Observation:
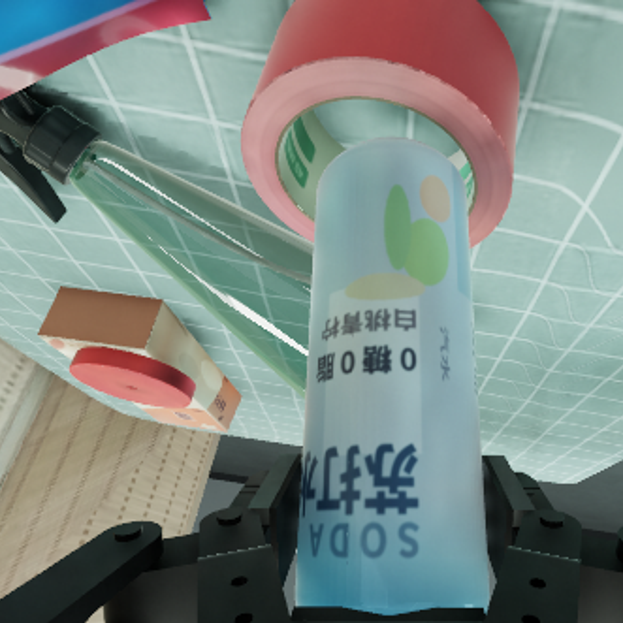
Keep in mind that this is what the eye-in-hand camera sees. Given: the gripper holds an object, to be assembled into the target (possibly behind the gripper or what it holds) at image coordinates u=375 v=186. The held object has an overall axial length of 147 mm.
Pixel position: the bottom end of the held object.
x=391, y=180
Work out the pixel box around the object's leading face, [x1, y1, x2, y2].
[328, 133, 454, 216]
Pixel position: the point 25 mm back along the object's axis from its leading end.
x=391, y=241
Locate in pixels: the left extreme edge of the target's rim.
x=277, y=162
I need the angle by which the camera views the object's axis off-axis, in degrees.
52°
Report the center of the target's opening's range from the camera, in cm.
20.4 cm
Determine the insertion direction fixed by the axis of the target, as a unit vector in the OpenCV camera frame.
[0.15, -0.90, 0.41]
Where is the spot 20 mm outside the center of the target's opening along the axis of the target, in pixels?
x=366, y=228
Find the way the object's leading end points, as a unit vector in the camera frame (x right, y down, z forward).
[-0.01, -0.95, 0.32]
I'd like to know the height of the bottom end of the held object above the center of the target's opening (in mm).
6.1 mm
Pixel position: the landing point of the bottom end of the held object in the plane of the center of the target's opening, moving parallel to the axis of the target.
x=394, y=167
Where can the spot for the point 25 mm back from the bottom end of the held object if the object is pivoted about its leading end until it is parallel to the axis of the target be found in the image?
x=380, y=236
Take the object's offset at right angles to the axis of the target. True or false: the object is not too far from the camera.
True
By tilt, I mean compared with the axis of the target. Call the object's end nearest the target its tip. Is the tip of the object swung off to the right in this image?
No.
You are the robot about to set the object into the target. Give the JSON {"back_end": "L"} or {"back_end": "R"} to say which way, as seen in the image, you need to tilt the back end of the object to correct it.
{"back_end": "L"}
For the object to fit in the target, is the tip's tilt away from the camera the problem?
No
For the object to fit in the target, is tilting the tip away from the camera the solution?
Yes
